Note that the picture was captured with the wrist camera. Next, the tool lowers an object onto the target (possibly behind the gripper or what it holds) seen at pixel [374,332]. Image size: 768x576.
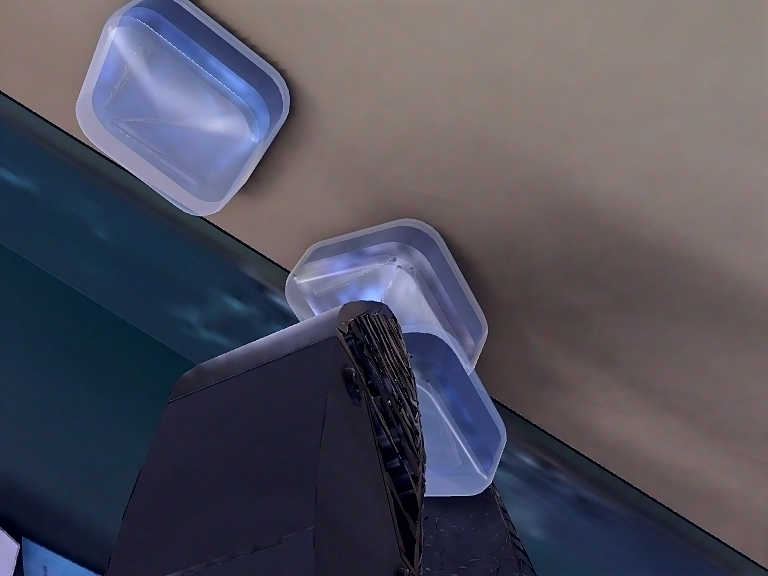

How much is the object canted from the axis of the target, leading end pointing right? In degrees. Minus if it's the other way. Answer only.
0.4

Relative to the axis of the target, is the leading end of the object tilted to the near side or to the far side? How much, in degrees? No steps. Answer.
Near side, 0.7 degrees

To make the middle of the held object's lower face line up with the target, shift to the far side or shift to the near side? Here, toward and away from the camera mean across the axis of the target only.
Near side

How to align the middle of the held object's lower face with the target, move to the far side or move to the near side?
Near side

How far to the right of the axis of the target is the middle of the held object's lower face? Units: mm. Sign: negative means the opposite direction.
12.2

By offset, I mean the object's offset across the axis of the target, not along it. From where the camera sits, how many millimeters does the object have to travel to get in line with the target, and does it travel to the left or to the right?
12.2 mm, to the left

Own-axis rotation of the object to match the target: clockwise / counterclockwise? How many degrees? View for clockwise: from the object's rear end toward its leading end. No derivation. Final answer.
Counterclockwise, 1.2 degrees

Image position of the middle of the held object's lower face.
(410, 389)

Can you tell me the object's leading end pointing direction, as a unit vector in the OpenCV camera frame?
[0.37, -0.62, 0.69]

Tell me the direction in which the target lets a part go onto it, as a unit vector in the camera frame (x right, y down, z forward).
[0.36, -0.62, 0.70]

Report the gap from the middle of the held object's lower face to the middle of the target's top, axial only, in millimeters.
5.9 mm

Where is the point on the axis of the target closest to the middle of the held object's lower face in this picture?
(363, 351)

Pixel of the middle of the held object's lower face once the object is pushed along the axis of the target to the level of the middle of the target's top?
(420, 369)
